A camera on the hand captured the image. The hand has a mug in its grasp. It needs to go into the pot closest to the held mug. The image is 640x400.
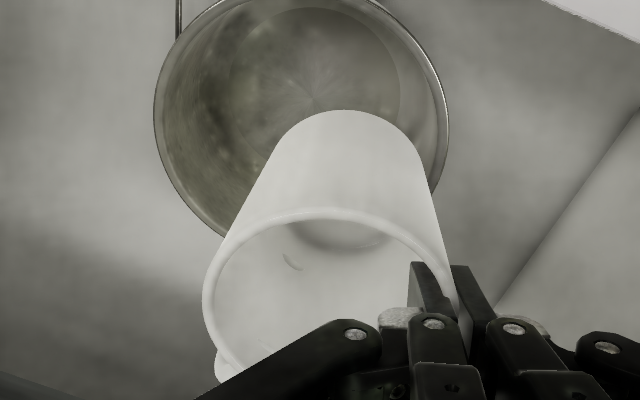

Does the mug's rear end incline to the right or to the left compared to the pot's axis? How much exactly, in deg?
0 degrees

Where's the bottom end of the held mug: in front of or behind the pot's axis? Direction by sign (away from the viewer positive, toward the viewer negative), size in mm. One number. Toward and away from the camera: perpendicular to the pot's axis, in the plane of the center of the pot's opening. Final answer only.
+12

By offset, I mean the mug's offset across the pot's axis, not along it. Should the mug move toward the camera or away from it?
toward
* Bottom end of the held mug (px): (345, 184)
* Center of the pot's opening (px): (297, 140)
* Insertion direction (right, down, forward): [0.10, -0.47, 0.88]
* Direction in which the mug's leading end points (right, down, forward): [0.10, -0.48, 0.87]
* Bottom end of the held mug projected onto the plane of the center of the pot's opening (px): (345, 179)
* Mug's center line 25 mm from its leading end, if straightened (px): (341, 214)
